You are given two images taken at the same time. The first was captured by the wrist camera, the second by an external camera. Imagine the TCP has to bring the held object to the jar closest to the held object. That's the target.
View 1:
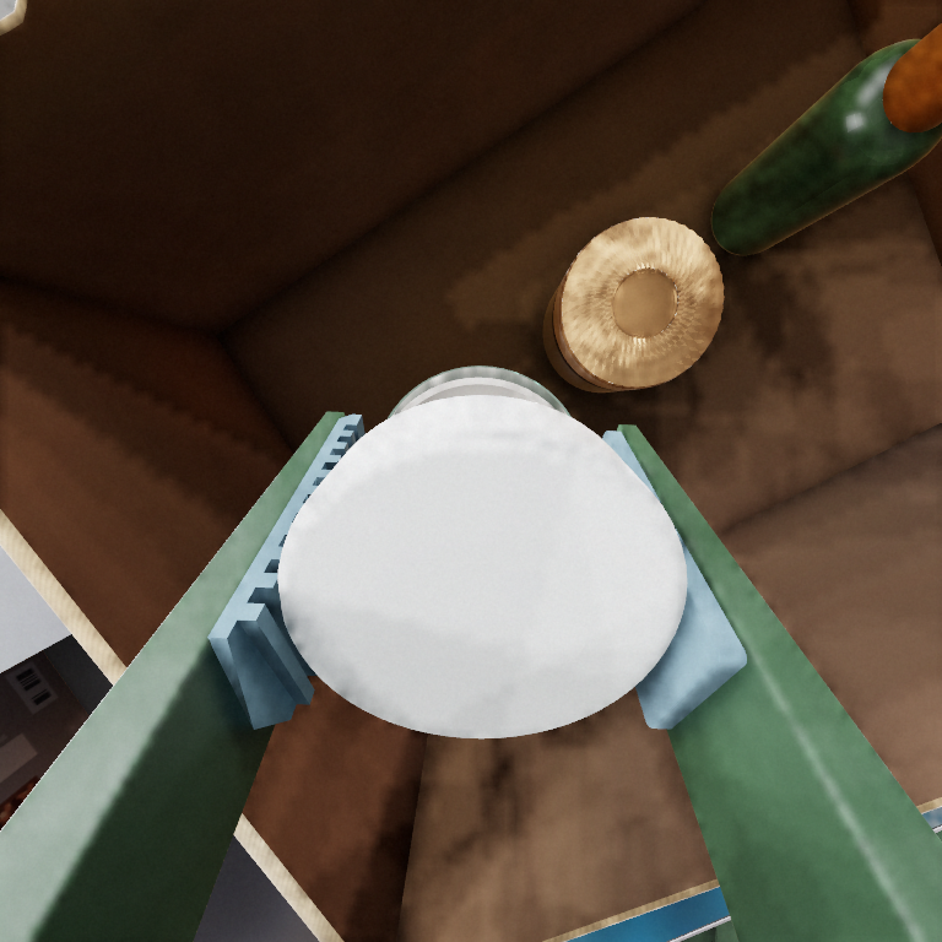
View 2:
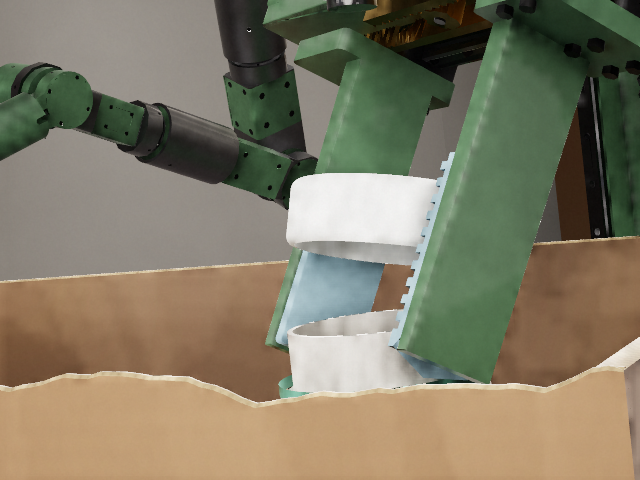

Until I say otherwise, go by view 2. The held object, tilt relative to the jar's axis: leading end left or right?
Left
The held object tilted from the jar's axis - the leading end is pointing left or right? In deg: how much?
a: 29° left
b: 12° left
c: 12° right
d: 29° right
b
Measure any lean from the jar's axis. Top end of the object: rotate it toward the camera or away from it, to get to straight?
Toward
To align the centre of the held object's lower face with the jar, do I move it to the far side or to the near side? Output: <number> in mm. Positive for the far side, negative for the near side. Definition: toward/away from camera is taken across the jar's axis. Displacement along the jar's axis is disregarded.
-4
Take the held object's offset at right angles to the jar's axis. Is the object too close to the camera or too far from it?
Too far
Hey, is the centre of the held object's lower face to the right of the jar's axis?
Yes
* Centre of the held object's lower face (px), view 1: [479, 546]
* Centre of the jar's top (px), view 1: [478, 487]
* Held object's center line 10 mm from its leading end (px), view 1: [480, 591]
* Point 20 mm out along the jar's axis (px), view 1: [476, 516]
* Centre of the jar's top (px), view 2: [376, 321]
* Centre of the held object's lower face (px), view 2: [390, 254]
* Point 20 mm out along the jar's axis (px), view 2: [366, 238]
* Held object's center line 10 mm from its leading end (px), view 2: [394, 213]
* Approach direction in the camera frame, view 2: [0.12, 0.99, 0.06]
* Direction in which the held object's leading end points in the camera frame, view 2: [-0.10, 0.99, -0.11]
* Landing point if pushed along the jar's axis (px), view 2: [397, 317]
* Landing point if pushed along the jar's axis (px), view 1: [480, 518]
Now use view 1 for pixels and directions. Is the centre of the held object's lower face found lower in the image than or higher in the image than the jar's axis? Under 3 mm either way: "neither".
Lower
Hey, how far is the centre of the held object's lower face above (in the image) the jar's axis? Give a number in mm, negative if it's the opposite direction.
-7
